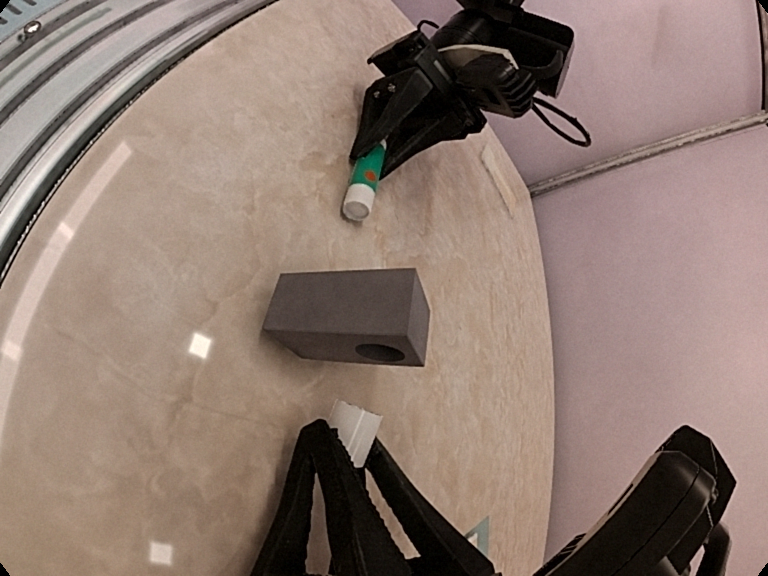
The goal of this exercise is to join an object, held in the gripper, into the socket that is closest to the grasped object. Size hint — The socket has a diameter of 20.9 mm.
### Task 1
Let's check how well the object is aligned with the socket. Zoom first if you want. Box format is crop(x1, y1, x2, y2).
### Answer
crop(260, 310, 430, 480)
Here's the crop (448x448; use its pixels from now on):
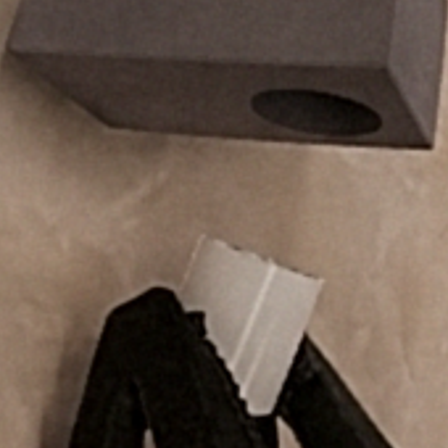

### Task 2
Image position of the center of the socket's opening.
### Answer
[315, 114]

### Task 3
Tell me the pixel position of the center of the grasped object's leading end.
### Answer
[262, 258]

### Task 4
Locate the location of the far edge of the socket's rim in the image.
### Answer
[311, 133]

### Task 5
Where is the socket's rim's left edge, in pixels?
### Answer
[249, 102]

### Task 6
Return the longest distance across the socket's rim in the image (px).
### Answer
134 px

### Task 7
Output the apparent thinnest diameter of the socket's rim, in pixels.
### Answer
43 px

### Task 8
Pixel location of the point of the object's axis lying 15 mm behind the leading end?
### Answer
[226, 349]

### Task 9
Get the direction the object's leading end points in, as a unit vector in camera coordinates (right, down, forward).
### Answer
[0.34, -0.88, 0.34]

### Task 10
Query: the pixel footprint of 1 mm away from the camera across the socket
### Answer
2.1

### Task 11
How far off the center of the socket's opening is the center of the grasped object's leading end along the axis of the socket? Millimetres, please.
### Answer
23.5 mm

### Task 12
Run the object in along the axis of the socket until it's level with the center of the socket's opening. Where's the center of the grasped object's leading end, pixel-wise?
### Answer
[288, 112]

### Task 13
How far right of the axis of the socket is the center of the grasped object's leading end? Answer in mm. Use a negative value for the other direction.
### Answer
-4.3

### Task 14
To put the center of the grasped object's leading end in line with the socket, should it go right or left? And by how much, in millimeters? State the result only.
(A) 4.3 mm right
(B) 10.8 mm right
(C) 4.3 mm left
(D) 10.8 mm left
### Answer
A

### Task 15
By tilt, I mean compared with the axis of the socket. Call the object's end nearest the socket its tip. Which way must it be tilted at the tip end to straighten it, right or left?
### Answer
left

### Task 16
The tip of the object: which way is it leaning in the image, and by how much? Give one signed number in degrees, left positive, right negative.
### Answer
-11°

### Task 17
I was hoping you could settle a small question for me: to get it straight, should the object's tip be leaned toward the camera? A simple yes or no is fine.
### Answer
No

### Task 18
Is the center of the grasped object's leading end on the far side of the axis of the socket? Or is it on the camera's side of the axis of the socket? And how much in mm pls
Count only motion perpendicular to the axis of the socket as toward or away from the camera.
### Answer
far side, 1.6 mm

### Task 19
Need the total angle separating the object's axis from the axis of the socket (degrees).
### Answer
15°
